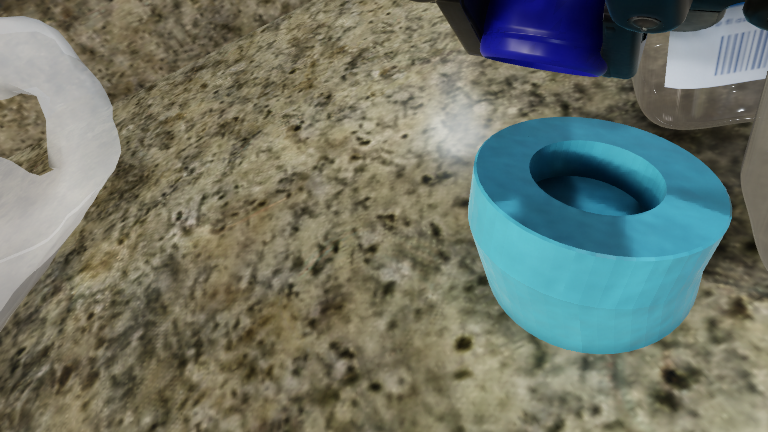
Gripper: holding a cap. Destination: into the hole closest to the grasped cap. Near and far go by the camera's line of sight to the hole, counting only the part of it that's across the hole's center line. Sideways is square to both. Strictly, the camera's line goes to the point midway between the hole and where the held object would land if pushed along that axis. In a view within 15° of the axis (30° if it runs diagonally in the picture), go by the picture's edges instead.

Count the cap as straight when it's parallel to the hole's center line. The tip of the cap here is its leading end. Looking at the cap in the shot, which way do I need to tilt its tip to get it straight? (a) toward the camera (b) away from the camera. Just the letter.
b
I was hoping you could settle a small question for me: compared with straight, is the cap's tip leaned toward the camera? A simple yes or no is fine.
Yes
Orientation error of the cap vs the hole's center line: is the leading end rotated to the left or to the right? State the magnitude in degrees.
1° left
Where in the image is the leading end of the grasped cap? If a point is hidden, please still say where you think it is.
(539, 66)
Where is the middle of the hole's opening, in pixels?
(595, 174)
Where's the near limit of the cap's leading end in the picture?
(535, 62)
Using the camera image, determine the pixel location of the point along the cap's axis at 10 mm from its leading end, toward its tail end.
(550, 24)
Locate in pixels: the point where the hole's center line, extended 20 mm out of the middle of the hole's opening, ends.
(616, 110)
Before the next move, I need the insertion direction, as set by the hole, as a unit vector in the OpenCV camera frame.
[0.01, 0.77, 0.64]
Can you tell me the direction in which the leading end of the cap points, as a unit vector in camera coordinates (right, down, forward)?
[-0.17, 0.94, 0.29]
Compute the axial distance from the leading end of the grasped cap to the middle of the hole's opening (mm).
31
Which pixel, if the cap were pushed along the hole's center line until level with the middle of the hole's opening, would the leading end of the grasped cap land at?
(518, 170)
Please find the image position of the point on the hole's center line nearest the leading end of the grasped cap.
(629, 69)
